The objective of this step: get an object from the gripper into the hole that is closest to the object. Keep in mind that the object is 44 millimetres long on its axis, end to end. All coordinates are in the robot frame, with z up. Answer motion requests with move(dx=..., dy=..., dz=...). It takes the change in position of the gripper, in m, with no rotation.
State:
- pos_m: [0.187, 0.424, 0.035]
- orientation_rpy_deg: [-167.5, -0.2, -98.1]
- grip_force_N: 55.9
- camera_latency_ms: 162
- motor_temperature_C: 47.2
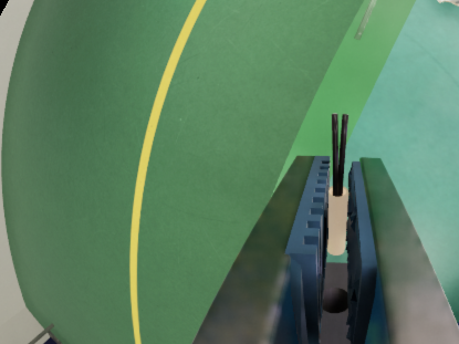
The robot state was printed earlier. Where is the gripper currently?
[0.187, 0.424, 0.035]
